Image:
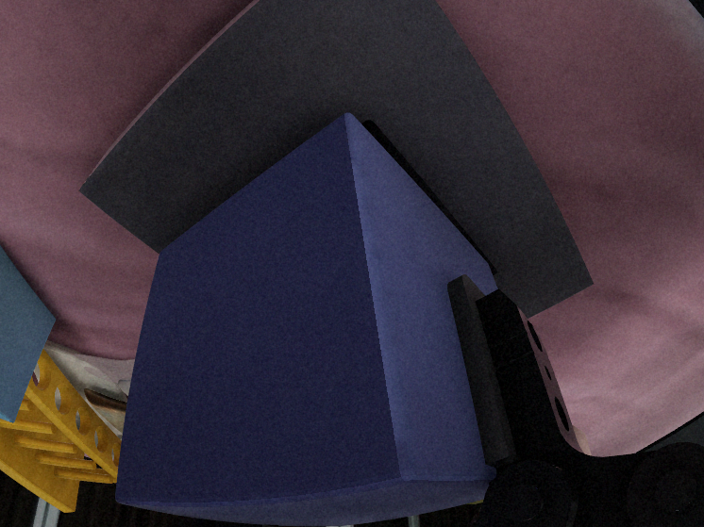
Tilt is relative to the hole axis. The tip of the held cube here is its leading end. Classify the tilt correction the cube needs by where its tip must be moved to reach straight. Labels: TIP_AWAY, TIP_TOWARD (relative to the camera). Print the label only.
TIP_AWAY

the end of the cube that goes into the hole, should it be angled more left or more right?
right

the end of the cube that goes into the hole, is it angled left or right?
left

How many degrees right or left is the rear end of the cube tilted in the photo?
4° right.

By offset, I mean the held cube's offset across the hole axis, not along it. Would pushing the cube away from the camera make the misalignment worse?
No

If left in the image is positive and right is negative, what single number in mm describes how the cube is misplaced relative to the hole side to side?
+5 mm
